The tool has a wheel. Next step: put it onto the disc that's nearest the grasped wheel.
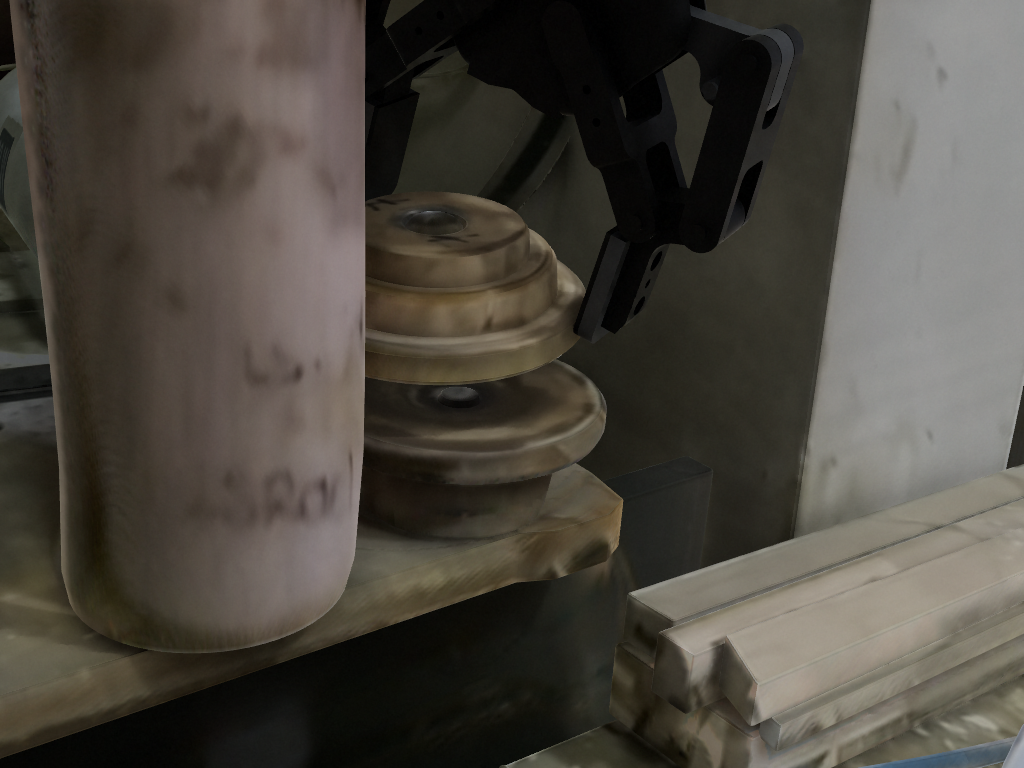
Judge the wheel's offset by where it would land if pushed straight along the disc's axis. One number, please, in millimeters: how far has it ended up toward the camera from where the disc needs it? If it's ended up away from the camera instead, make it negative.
-7.0 mm
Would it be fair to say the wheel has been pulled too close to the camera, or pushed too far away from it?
pushed
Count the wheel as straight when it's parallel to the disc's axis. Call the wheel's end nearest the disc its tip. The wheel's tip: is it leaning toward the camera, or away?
away
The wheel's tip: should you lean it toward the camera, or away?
toward
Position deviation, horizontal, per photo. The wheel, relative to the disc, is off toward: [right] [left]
Left
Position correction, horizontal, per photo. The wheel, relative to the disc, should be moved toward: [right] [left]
Right
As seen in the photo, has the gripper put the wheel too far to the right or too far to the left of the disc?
It has put it too far to the left.
